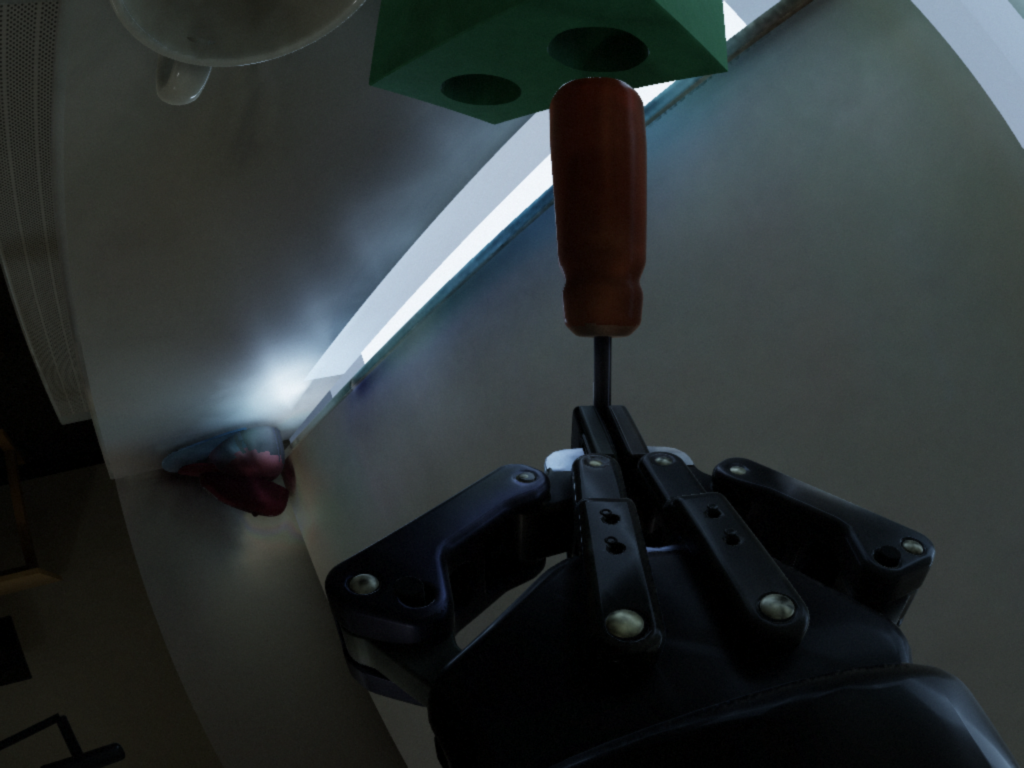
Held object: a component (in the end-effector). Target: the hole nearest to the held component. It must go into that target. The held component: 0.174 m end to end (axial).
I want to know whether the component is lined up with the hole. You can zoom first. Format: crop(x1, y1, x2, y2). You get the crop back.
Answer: crop(240, 0, 810, 570)
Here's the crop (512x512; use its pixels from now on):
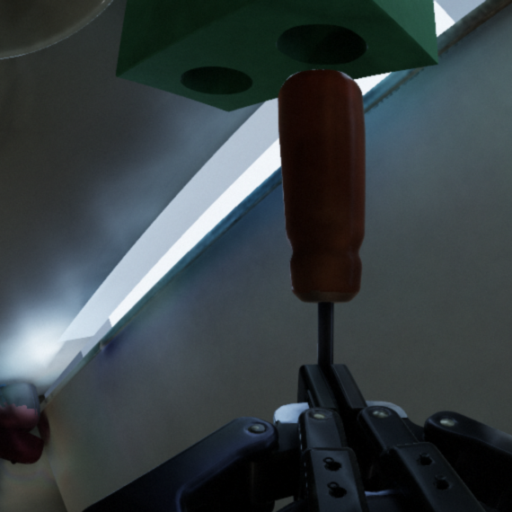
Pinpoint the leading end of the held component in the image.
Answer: [319, 86]
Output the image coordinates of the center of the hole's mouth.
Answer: [321, 46]
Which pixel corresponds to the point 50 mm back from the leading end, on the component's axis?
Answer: [324, 204]
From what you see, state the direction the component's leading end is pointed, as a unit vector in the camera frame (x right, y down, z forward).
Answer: [0.00, -1.00, -0.04]
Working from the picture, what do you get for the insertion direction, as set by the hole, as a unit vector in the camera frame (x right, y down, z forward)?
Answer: [0.06, -0.99, -0.15]
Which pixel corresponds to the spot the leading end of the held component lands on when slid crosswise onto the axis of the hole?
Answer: [320, 91]
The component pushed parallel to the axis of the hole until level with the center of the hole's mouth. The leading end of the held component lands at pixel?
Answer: [320, 40]
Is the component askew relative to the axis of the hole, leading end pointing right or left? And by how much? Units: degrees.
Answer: left, 4 deg
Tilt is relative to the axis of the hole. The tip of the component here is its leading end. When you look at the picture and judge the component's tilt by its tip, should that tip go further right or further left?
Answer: The tip should go further right.
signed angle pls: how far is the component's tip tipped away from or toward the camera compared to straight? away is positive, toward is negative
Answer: +5°
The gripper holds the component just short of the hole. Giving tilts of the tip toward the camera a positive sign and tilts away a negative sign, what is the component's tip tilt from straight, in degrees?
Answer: -5°
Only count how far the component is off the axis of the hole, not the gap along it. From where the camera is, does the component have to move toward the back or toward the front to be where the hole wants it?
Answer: back
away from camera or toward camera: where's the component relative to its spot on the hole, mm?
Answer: toward camera, 5.4 mm
